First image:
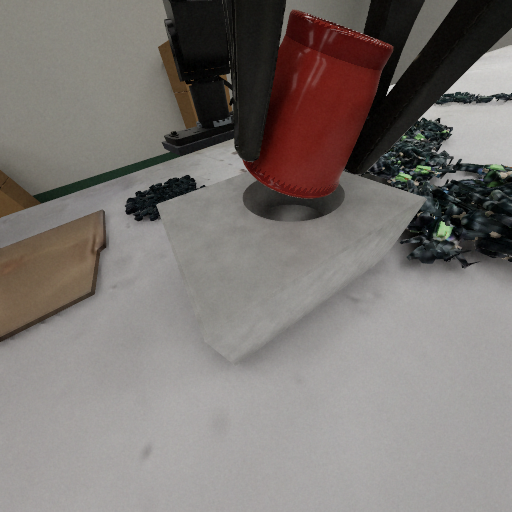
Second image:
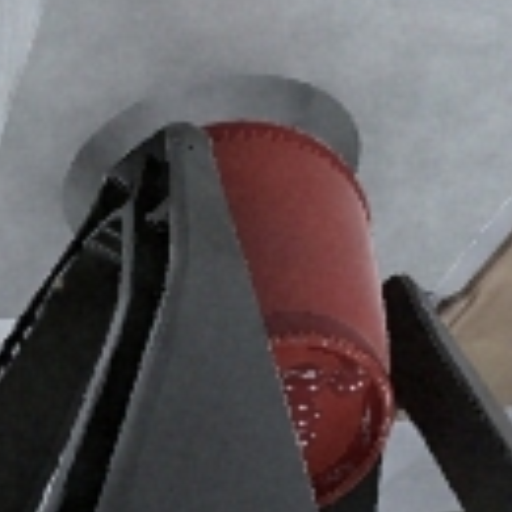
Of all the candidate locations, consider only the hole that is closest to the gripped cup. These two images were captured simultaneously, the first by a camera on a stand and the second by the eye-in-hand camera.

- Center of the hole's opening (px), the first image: [290, 191]
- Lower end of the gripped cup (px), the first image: [291, 165]
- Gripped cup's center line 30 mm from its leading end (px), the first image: [338, 40]
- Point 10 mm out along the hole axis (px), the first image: [292, 167]
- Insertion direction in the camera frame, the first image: [0.11, 0.66, 0.74]
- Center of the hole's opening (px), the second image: [216, 182]
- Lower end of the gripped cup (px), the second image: [229, 248]
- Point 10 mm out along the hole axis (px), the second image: [231, 241]
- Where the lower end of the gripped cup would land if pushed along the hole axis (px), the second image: [214, 186]
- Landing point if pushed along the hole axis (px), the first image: [289, 191]

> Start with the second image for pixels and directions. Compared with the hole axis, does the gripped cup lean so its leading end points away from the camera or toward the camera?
Away

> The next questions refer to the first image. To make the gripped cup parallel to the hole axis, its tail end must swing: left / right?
Left
